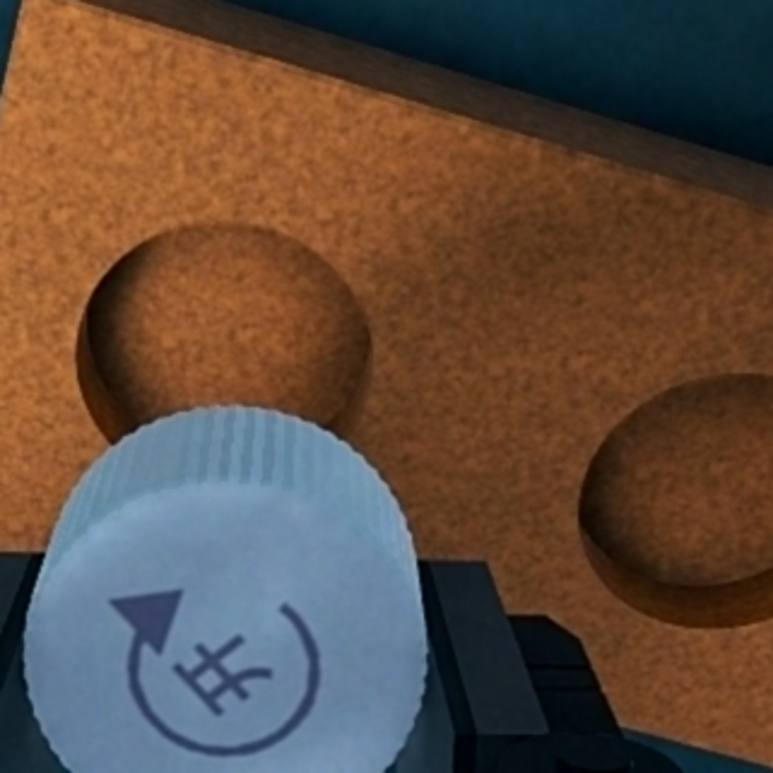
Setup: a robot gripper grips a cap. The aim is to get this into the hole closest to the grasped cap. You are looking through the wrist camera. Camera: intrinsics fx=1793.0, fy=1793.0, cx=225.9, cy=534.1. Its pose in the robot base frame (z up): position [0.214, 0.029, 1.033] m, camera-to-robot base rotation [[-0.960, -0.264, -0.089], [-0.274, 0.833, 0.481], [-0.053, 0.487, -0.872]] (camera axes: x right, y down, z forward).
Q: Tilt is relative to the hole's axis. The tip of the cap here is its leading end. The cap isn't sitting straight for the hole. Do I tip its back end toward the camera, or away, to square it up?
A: Away

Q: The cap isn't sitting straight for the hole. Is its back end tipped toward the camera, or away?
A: Toward

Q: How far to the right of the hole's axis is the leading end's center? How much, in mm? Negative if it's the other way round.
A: 3.4

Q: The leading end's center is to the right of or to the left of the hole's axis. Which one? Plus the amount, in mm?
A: Right, 3.4 mm

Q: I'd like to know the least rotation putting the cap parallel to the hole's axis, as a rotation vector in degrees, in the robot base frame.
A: [-8, -2, 0]

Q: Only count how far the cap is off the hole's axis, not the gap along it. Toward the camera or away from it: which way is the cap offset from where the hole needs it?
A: Toward

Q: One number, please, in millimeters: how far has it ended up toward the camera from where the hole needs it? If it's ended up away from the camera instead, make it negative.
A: +9.6 mm

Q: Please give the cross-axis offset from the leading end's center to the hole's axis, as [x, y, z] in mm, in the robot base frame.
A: [1.7, 10.1, 0.0]
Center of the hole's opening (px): (223, 364)
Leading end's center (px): (232, 580)
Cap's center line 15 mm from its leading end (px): (225, 651)
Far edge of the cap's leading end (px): (212, 743)
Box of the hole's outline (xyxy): [75, 221, 372, 495]
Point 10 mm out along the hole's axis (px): (219, 398)
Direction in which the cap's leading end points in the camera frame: [0.04, -0.35, 0.94]
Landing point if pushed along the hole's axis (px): (260, 293)
